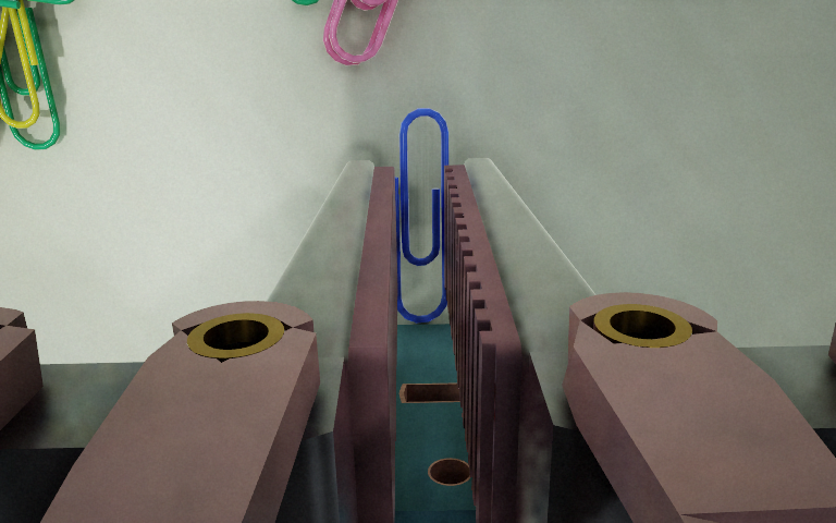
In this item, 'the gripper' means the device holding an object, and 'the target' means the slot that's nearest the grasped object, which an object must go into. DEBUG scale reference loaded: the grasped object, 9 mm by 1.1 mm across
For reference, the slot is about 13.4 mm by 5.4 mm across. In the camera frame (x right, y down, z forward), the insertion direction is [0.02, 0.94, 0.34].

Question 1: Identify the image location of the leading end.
(422, 322)
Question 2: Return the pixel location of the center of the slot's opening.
(444, 392)
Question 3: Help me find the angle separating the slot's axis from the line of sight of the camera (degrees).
60°
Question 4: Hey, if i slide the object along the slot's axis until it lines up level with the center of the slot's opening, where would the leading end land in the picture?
(423, 384)
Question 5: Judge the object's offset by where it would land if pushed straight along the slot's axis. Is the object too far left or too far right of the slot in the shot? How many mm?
Left, 3.4 mm
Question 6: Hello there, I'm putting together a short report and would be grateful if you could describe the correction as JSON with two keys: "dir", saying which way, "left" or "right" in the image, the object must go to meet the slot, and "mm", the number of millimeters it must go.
{"dir": "right", "mm": 3.4}
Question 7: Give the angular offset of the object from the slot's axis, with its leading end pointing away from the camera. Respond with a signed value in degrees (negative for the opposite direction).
-3
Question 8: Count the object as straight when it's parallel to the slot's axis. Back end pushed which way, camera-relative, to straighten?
Toward the camera.
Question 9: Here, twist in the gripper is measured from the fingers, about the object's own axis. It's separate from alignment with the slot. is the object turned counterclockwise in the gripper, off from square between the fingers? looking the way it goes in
yes
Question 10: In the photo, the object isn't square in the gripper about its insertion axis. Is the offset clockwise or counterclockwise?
Counterclockwise
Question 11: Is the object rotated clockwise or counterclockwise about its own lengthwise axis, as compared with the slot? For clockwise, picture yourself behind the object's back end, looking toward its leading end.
Counterclockwise
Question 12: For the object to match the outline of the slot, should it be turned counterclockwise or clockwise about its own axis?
Clockwise
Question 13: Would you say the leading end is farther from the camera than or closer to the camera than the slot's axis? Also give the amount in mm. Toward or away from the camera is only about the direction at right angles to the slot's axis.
Farther, 2.5 mm
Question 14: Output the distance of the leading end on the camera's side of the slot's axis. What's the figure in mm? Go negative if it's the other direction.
-2.5
